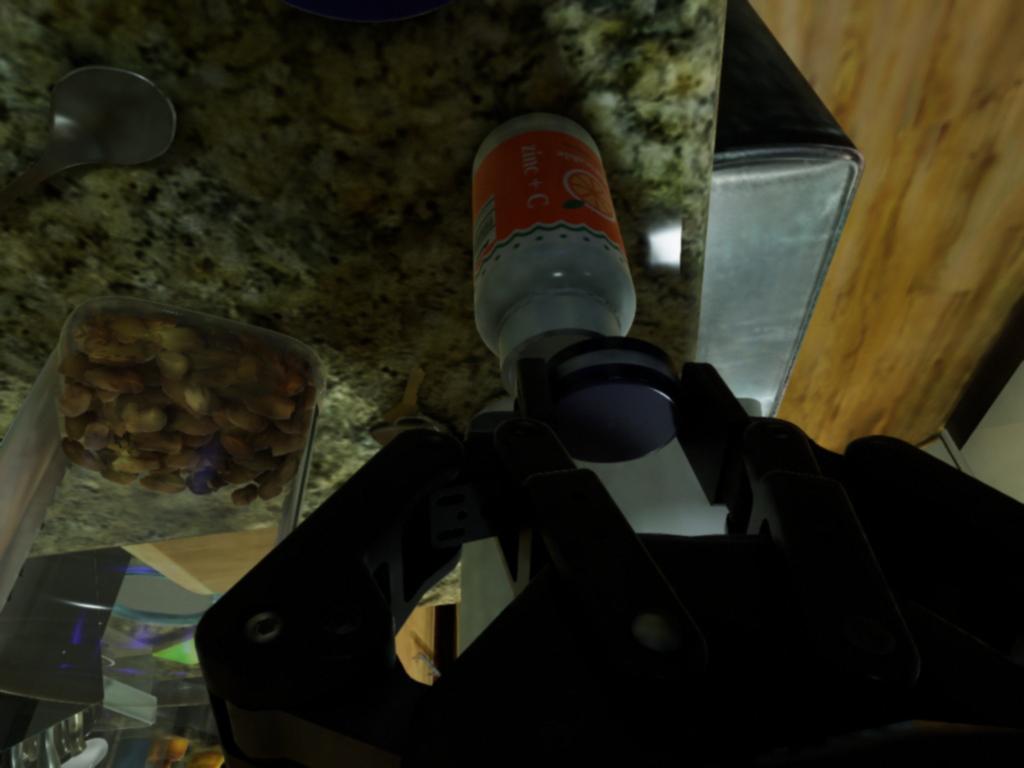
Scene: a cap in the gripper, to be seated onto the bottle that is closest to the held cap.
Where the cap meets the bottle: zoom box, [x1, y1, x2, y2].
[460, 140, 830, 510]
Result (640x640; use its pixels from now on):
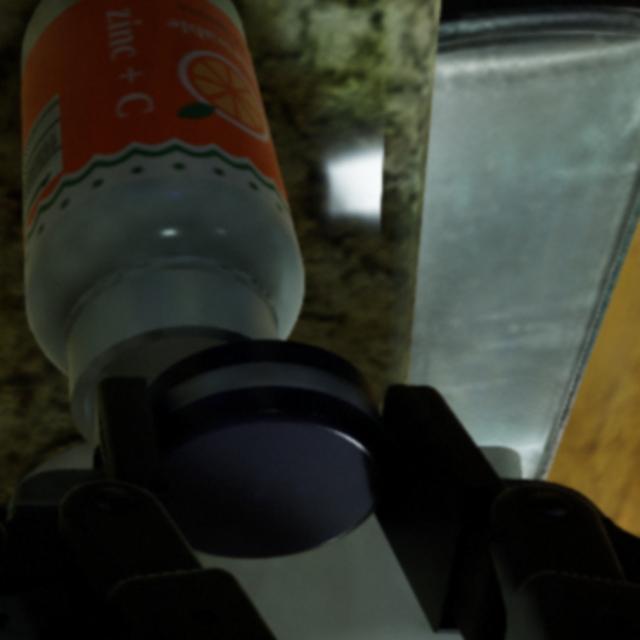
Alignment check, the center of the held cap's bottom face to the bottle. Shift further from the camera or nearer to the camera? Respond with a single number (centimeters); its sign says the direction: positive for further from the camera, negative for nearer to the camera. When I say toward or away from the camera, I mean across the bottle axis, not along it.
-0.22
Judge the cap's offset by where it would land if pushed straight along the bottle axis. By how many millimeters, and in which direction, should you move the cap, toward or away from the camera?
2.2 mm toward the camera
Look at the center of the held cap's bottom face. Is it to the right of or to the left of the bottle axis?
right
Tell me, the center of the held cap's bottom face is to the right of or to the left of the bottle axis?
right
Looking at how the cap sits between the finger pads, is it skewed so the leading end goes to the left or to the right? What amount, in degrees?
right, 1°
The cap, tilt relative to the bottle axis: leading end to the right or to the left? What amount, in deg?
right, 4°
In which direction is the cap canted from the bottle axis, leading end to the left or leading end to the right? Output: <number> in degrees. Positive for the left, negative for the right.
-4
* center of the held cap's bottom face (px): [253, 421]
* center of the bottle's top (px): [178, 401]
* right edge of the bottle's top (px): [287, 384]
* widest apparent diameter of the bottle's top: 218 px
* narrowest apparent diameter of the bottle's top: 139 px
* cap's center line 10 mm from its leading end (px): [258, 470]
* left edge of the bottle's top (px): [71, 418]
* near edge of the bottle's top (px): [163, 327]
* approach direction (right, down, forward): [-0.05, -0.77, 0.64]
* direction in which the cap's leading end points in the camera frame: [0.01, -0.77, 0.64]
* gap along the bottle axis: 0.49 cm
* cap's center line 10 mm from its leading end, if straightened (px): [262, 470]
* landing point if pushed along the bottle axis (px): [249, 399]
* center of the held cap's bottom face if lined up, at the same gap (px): [181, 424]
